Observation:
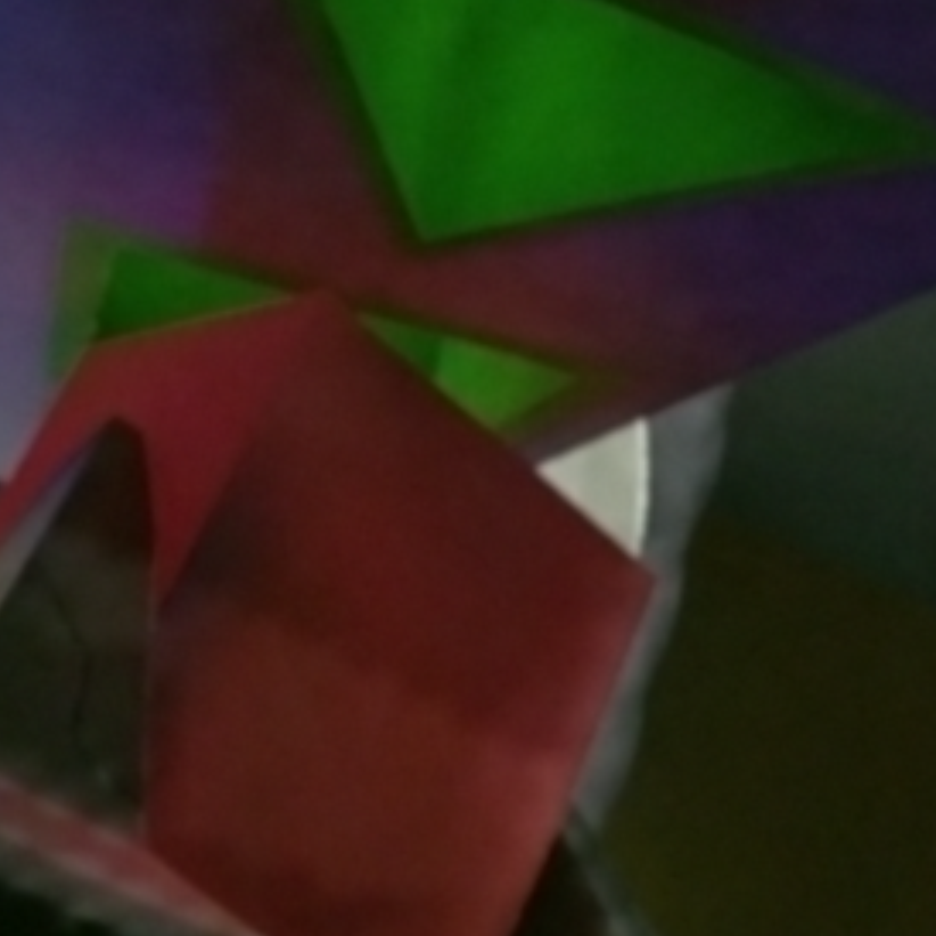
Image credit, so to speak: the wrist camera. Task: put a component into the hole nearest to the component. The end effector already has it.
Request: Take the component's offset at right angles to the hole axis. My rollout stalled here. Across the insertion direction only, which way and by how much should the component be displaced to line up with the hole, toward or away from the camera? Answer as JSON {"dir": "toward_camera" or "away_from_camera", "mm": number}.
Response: {"dir": "away_from_camera", "mm": 13}
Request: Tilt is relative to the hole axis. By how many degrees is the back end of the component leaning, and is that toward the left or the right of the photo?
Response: 15°, toward the left.
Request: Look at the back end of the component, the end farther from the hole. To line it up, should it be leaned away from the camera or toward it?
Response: Away
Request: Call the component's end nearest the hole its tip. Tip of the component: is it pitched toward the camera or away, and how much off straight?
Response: Away, 4°
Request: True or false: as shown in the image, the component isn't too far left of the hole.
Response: True
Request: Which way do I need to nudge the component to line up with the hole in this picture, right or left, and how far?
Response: Left, 8 mm
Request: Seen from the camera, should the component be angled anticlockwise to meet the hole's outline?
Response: Yes
